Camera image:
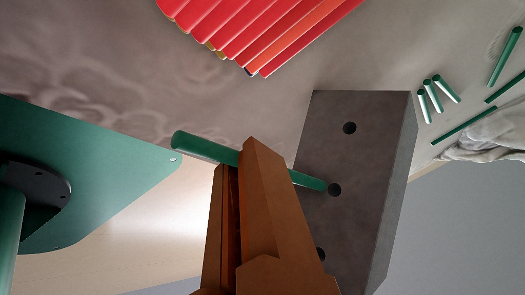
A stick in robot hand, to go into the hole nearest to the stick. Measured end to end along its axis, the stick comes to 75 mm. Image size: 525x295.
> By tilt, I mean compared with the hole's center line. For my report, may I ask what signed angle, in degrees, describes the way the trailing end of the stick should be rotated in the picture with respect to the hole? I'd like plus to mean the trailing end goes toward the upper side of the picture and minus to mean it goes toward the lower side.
-2°

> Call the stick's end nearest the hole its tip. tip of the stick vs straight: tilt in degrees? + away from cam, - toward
-5°

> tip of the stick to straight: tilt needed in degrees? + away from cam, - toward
+5°

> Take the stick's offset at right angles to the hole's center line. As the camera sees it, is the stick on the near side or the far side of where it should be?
the far side

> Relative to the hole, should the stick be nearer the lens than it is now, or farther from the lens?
Nearer

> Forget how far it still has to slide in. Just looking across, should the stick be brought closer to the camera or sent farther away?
closer
